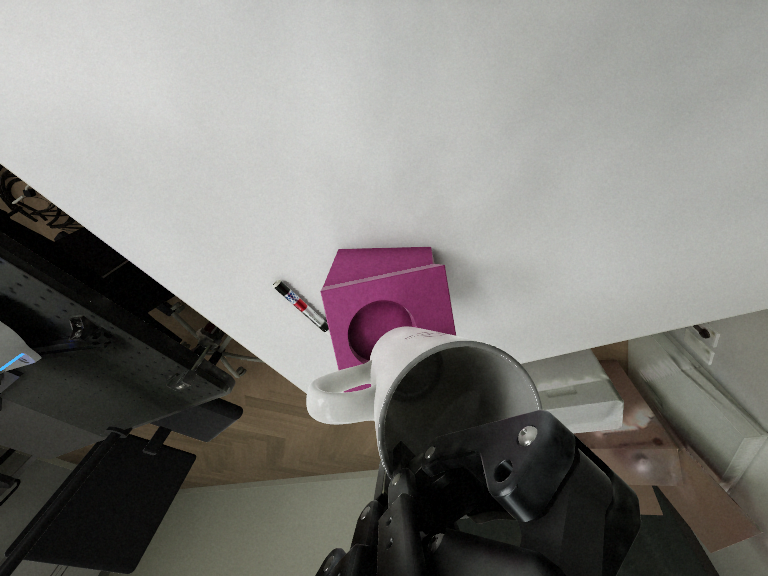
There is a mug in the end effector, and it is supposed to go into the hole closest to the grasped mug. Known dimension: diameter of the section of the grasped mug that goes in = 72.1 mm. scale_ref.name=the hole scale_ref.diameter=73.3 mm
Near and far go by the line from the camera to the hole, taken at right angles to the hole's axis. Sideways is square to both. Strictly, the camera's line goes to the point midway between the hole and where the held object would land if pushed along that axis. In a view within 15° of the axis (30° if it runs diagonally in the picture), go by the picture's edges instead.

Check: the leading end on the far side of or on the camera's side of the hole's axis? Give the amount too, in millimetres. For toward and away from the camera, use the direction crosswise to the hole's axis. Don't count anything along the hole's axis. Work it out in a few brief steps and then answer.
Leading end at (406, 363), hole at (383, 334)
Gap along the axis ≈ 31.7 mm
Pushed straight in, it lands at (399, 351)
Its miss has a component of 22.9 px away from the camera
Scale that way ≈ 0.9 px/mm
Offset = 22.9 / 0.9 = 25.4 mm
Answer: 25.4 mm to the far side
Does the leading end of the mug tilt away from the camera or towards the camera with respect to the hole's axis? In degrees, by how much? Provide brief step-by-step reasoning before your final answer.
If it were straight, the mug would be seen about 26° from end-on
It's seen about 19° from end-on
Its tail end leans 26 - 19 = 7° towards the camera, so its leading end points away from the camera
Answer: 7° away
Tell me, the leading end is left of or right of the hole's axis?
Right
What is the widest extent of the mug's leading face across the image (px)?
75
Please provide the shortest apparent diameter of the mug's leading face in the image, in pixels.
71
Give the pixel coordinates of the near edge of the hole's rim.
(365, 305)
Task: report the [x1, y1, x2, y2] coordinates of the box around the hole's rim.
[347, 300, 416, 368]
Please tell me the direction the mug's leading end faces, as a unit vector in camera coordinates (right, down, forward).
[-0.14, 0.03, 0.99]
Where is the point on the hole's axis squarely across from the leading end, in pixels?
(388, 344)
